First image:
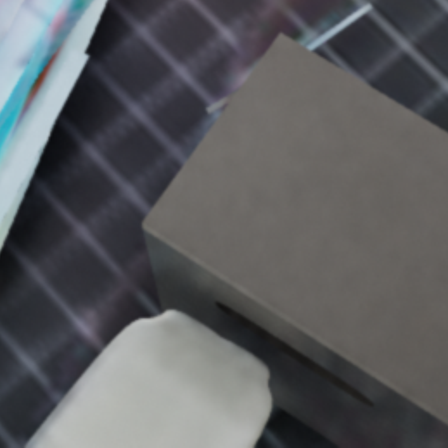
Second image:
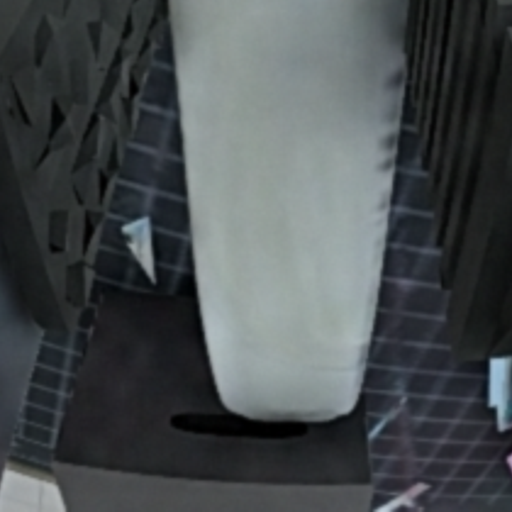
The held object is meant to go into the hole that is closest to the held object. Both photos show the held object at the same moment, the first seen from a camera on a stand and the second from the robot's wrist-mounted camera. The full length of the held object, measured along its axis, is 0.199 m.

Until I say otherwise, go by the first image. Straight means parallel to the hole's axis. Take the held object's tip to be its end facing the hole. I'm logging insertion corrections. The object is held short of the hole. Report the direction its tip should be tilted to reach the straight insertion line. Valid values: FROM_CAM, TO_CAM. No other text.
TO_CAM

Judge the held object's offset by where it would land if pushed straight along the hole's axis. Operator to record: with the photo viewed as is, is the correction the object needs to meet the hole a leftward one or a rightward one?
Rightward

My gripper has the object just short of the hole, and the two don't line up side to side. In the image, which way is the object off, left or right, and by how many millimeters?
Left, 9.2 mm

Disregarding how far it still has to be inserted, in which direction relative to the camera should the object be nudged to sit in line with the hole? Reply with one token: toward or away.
toward

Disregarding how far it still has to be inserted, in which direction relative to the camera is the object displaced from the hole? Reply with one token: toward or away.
away
